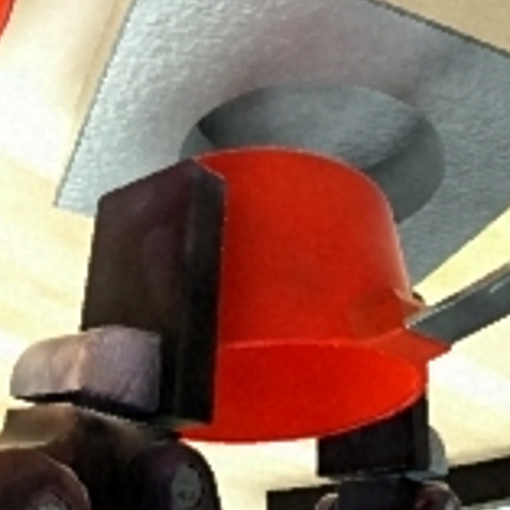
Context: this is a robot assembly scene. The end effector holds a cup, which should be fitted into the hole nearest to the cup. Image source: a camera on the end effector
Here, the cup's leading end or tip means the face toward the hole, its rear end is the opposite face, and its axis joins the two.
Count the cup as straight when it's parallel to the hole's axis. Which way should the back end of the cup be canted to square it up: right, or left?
It should be canted left.
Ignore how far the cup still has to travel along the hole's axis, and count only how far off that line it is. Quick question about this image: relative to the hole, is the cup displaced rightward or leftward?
It's displaced leftward.
